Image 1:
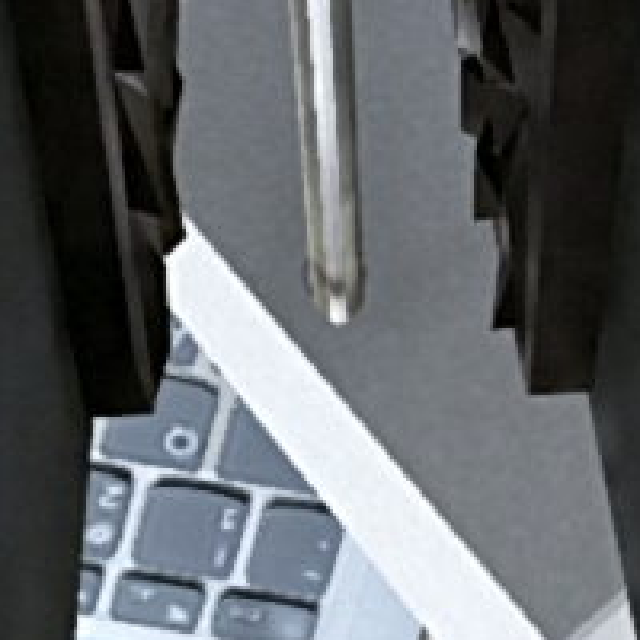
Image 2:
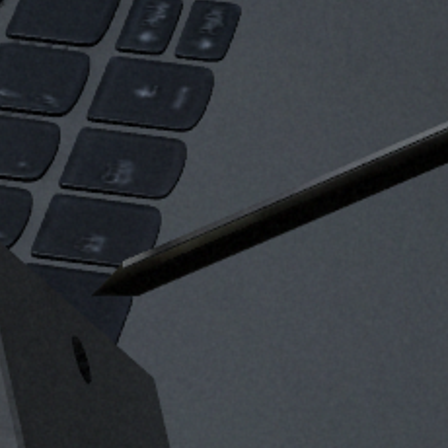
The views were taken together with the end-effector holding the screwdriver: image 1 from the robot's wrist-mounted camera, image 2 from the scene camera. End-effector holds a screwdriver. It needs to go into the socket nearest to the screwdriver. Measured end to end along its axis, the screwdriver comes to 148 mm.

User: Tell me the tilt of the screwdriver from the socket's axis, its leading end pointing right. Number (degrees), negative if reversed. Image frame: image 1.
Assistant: 3.9
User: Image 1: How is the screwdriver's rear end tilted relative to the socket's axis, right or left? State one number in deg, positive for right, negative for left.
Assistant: -3.9
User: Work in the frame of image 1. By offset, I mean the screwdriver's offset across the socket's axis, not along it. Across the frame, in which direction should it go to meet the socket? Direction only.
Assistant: left
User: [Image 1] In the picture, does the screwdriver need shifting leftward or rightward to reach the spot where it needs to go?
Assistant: It needs shifting leftward.
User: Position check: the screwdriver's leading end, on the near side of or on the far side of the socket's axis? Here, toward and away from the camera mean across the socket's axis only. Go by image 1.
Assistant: near side
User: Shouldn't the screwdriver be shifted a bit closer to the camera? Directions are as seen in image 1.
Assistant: No
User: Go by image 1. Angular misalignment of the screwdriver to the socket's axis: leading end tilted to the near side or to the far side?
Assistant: far side
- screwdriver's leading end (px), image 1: [340, 327]
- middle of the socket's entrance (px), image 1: [334, 277]
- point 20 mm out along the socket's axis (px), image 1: [343, 126]
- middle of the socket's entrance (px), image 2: [81, 358]
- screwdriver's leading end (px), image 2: [90, 296]
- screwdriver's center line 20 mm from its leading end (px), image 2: [253, 226]
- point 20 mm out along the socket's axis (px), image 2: [247, 308]
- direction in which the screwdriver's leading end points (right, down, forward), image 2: [-0.90, 0.38, 0.22]
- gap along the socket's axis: 4 mm
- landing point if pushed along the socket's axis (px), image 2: [56, 306]
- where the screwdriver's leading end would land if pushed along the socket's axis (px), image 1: [338, 356]
